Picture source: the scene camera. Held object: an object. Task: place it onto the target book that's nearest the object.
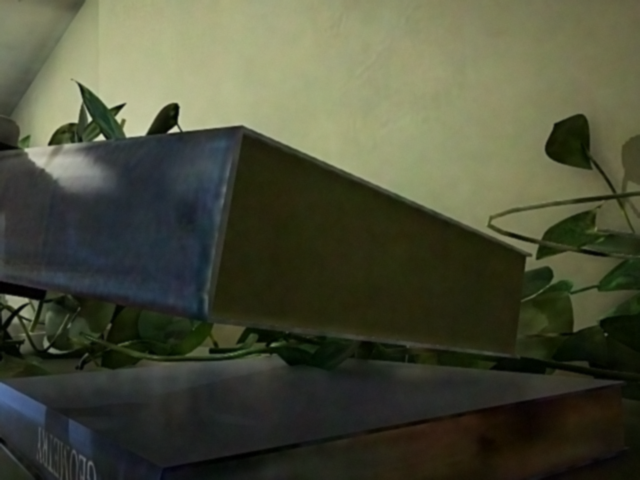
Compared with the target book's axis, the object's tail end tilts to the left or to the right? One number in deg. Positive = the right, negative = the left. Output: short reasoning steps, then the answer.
Lower end at (208, 309)
50 mm back along its center line: (226, 209)
If it were straight, that would be at (206, 207)
The difference has a component of 19.3 px to the right
At about 2.05 px/mm, that's 19.3 / 2.05 = 9.4 mm
Its tail end leans asin(9.4 / 50) = 11° that way, so its lower end points to the left
Final answer: 11

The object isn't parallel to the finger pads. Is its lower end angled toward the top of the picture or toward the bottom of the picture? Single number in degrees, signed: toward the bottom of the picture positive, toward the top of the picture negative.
88

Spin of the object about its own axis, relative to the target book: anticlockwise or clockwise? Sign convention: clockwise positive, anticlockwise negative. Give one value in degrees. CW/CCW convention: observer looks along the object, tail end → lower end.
-15
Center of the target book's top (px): (266, 380)
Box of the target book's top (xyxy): [0, 357, 609, 457]
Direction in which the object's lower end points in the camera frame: [-0.15, 0.98, -0.11]
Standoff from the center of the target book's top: 35.6 mm
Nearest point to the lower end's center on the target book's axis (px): (264, 307)
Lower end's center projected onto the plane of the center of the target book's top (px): (209, 383)
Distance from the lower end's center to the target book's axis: 27.5 mm
